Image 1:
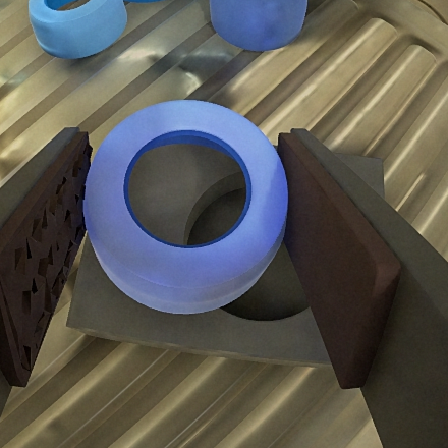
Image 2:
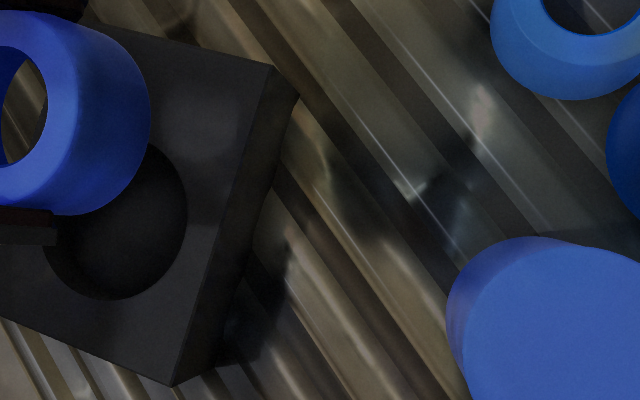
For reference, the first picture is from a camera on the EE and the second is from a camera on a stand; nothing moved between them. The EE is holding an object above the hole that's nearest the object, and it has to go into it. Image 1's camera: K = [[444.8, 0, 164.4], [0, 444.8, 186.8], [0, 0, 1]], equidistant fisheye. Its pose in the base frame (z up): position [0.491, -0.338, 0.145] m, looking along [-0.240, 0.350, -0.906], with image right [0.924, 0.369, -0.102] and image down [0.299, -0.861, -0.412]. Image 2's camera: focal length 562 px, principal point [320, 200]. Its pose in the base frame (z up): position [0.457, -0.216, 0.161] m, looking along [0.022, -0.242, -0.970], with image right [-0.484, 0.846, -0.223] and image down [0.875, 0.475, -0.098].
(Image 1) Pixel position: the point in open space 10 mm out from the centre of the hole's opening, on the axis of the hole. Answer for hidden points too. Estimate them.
[267, 229]

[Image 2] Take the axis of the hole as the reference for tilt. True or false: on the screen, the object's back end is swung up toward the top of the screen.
False

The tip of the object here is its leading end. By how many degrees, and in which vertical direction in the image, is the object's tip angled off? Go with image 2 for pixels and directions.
5.5° up

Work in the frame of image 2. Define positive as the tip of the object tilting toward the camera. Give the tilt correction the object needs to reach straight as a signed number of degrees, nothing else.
-1.6

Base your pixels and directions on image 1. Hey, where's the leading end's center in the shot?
[184, 219]

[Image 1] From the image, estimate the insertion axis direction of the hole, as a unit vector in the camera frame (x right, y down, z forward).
[0.10, 0.41, 0.91]

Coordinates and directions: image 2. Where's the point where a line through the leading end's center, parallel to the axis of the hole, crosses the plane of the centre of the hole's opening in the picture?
[121, 140]

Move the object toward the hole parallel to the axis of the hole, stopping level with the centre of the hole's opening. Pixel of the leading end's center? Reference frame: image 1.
[189, 246]

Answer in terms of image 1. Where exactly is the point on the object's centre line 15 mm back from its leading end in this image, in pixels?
[186, 196]

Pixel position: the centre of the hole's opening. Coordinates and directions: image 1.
[263, 241]

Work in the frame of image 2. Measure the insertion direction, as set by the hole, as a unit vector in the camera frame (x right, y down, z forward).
[0.22, 0.10, 0.97]

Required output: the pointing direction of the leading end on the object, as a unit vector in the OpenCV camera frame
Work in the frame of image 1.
[0.01, 0.38, 0.93]

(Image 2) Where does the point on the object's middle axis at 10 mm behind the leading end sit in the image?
[38, 115]

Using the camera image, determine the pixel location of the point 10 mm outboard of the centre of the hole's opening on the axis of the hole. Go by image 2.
[87, 213]

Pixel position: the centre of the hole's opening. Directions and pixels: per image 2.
[110, 216]

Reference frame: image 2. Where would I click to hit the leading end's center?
[70, 121]

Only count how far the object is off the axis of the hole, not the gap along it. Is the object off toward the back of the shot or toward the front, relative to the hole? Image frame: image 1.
Toward the front
